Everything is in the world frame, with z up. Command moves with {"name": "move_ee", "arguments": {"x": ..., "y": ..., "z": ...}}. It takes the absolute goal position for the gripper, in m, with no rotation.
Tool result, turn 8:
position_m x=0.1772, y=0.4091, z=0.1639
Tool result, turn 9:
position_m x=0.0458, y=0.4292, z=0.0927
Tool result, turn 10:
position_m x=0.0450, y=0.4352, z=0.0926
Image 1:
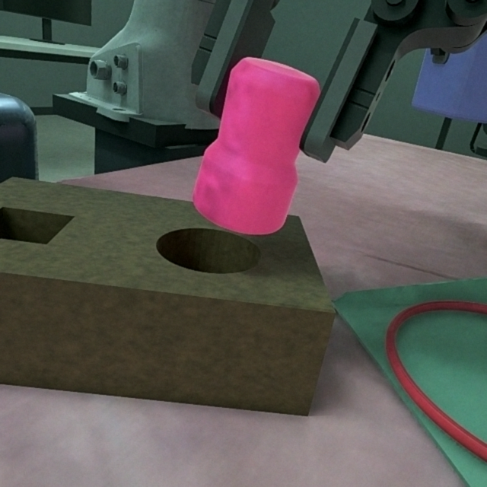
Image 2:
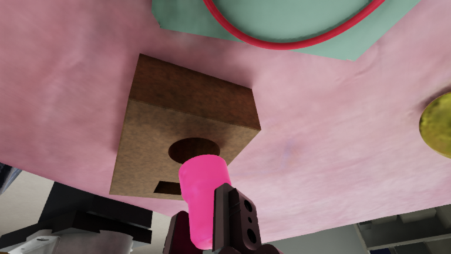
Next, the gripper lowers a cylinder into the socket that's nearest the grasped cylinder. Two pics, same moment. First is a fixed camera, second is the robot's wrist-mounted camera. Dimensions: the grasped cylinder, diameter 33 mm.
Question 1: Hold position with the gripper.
{"name": "move_ee", "arguments": {"x": 0.0450, "y": 0.4352, "z": 0.0926}}

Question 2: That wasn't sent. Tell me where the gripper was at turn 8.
x=0.1772, y=0.4091, z=0.1639

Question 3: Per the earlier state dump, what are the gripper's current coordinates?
x=0.0450, y=0.4352, z=0.0926
